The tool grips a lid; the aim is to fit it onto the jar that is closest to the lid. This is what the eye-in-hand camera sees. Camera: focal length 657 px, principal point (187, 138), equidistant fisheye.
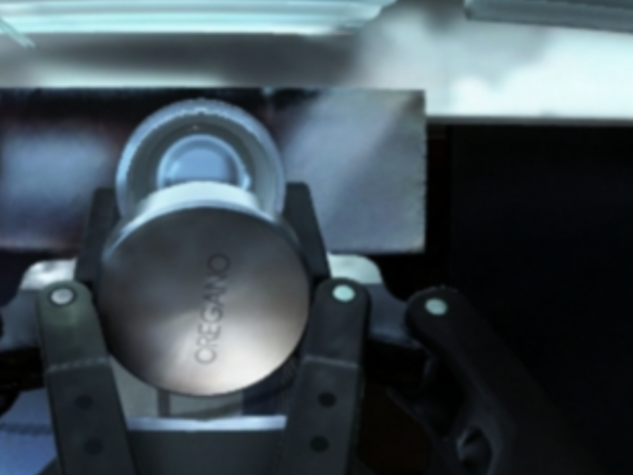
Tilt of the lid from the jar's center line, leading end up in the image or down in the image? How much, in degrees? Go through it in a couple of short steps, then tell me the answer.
Leading end at (202, 279)
10 mm back along its center line: (203, 299)
If it were straight, that would be at (202, 288)
The difference has a component of 11.4 px down in the image
At about 4.82 px/mm, that's 11.4 / 4.82 = 2.4 mm
Its back end leans asin(2.4 / 10) = 14° that way, so its leading end points up in the image
Answer: 14° up

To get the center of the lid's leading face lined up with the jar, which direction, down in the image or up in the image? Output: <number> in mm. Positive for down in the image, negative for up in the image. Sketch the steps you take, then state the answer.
Leading end at (202, 279), jar at (200, 188)
Gap along the axis ≈ 8.0 mm
Pushed straight on, it lands at (202, 273)
Its miss has a component of 85.2 px down in the image
Scale that way ≈ 4.37 px/mm
Offset = 85.2 / 4.37 = 19.5 mm
Answer: -19.5
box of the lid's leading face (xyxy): [99, 181, 304, 366]
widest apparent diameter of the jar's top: 171 px
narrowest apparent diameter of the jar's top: 166 px
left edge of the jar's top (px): (115, 187)
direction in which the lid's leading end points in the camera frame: [0.00, -0.21, 0.98]
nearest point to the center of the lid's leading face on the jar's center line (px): (200, 189)
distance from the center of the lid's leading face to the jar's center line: 19.5 mm
